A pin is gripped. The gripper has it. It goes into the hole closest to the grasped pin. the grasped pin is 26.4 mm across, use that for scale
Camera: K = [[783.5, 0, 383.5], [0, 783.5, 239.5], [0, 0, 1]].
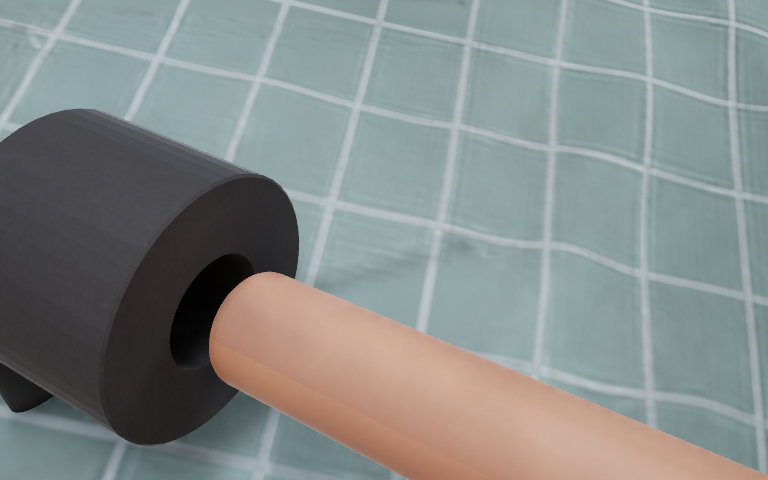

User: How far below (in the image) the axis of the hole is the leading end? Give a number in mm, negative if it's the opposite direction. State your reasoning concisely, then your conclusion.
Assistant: Leading end at (245, 324), hole at (214, 312)
Gap along the axis ≈ 8.3 mm
Pushed straight in, it lands at (216, 309)
Its miss has a component of 3.2 px toward the top of the picture
Scale that way ≈ 4.52 px/mm
Offset = 3.2 / 4.52 = 0.7 mm
=> -0.7

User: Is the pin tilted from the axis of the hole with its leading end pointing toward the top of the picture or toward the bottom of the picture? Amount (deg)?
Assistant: 1° down

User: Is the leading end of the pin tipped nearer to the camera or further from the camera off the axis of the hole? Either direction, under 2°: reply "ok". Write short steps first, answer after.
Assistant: If it were straight, the pin would be seen about 61° from end-on
It's seen about 53° from end-on
Its back end leans 61 - 53 = 8° nearer to the camera, so its leading end points further from the camera
=> Further

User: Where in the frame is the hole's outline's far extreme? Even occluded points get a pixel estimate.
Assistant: (242, 325)

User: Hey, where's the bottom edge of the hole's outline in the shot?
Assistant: (184, 369)

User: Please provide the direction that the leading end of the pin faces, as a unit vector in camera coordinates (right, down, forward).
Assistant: [-0.82, -0.29, 0.50]
